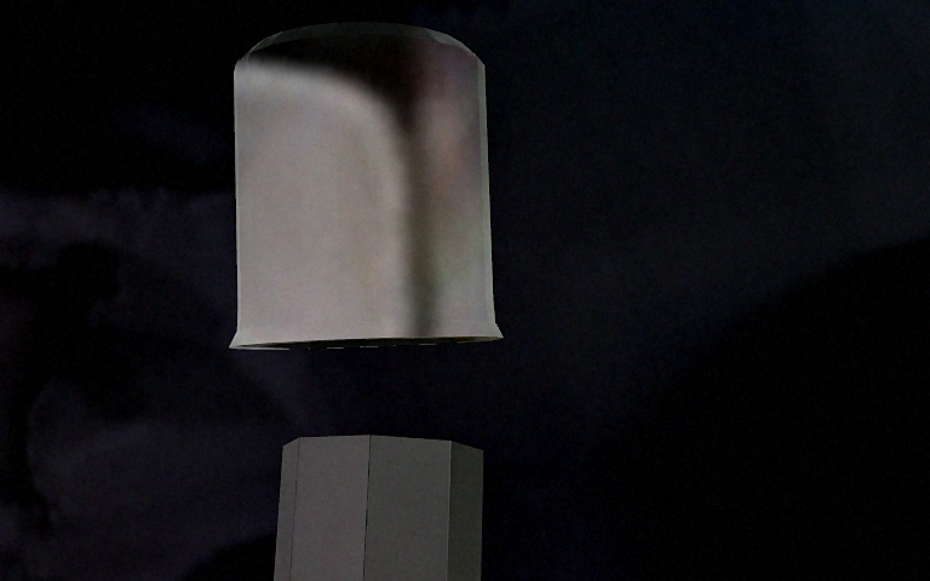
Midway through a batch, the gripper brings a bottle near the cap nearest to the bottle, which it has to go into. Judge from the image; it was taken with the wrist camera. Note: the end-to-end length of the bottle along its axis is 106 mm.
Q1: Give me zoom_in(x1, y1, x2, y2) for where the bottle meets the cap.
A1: zoom_in(90, 131, 540, 581)
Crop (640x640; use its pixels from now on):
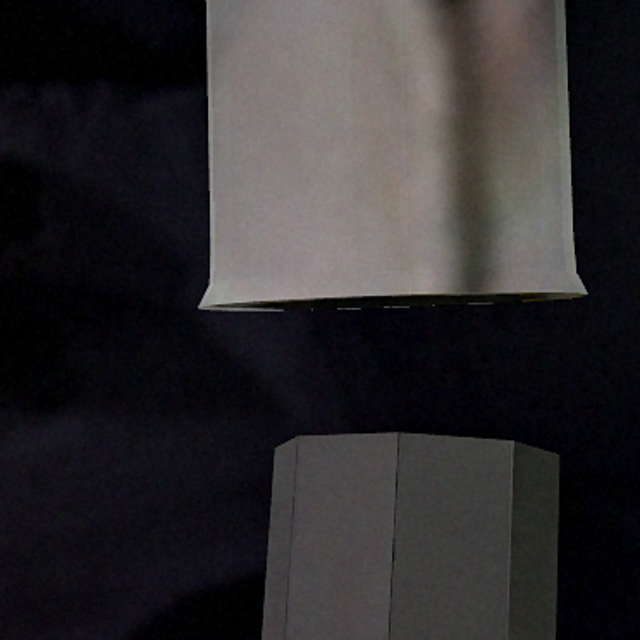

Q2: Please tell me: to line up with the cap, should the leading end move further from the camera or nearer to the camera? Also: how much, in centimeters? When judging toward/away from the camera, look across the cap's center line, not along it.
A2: Can't tell exactly from this view: somewhere between 0.40 cm nearer and 1.00 cm further. I'd look again from closer, or from another side.

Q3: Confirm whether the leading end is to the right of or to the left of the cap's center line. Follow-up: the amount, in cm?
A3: right, 0.10 cm

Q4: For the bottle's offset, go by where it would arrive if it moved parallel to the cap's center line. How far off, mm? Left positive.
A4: -1.0 mm

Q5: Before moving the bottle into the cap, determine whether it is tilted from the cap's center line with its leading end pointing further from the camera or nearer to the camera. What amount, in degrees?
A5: further, 11 degrees

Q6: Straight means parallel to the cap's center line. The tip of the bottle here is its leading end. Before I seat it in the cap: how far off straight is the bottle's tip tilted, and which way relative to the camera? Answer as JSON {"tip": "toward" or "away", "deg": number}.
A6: {"tip": "away", "deg": 11}

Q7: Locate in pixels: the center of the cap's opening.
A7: (396, 302)

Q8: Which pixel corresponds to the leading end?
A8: (416, 449)

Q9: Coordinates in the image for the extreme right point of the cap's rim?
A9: (551, 296)

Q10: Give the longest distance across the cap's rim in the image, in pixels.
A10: 308 px

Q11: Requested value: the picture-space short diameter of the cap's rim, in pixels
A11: 11 px

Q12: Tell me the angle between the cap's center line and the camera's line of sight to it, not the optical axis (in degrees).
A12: 88 degrees

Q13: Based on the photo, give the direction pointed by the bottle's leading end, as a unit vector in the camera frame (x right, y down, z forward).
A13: [0.02, -0.96, 0.27]

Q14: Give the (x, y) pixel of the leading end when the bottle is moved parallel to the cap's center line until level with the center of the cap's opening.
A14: (412, 302)

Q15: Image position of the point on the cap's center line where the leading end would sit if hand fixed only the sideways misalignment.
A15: (401, 451)
